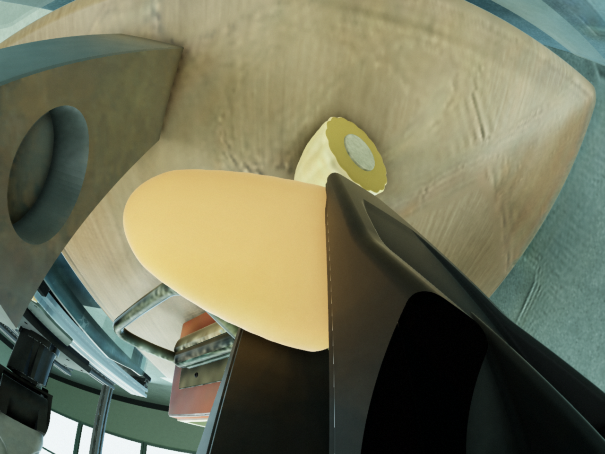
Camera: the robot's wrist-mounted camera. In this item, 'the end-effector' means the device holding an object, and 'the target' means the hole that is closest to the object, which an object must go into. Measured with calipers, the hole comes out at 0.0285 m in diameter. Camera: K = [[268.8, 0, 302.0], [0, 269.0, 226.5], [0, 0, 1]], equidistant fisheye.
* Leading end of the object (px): (126, 206)
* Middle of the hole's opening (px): (53, 176)
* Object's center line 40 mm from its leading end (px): (308, 267)
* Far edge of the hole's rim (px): (81, 186)
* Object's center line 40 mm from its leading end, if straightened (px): (317, 262)
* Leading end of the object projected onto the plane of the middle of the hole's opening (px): (53, 181)
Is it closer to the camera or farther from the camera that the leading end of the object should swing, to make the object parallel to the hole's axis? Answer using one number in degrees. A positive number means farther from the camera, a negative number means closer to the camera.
+5
